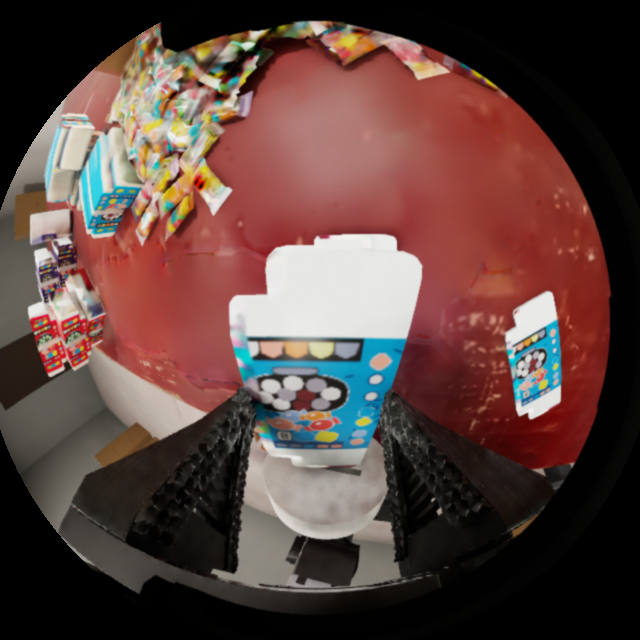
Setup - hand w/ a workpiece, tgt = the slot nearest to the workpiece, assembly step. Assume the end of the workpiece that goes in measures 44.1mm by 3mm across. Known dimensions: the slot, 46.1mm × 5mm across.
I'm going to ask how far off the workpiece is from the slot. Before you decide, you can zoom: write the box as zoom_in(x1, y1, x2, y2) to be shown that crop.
zoom_in(180, 260, 480, 560)
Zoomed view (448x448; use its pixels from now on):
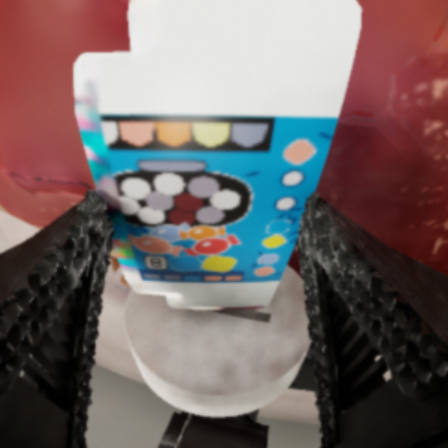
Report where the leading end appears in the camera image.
x=218, y=306
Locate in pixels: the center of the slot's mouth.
x=219, y=308
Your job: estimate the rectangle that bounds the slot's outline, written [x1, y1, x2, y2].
[170, 292, 271, 322]
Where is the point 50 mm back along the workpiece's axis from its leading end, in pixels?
x=225, y=251
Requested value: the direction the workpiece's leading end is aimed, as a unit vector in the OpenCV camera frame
[-0.03, 0.85, 0.53]
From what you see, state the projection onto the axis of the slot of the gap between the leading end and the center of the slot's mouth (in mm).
2.6 mm
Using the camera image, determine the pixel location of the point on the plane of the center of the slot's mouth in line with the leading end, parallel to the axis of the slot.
x=218, y=309
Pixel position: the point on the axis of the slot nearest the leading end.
x=219, y=305
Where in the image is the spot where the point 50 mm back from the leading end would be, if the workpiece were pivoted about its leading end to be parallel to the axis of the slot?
x=218, y=228
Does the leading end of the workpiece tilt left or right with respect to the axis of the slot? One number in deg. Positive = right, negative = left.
-3
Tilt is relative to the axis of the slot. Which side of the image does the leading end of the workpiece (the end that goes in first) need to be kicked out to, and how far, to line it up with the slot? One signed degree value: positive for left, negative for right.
-3°
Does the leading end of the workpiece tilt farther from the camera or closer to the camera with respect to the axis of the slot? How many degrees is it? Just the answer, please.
Farther, 12 deg
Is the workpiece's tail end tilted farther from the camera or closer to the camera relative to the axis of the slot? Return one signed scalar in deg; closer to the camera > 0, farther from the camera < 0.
12
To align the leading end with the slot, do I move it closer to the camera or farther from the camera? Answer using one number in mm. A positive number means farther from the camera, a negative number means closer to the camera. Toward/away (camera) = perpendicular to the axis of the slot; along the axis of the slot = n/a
0.7
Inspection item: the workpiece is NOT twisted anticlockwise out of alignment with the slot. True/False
False
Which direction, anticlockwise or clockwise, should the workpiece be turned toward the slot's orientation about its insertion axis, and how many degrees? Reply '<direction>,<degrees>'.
clockwise,18
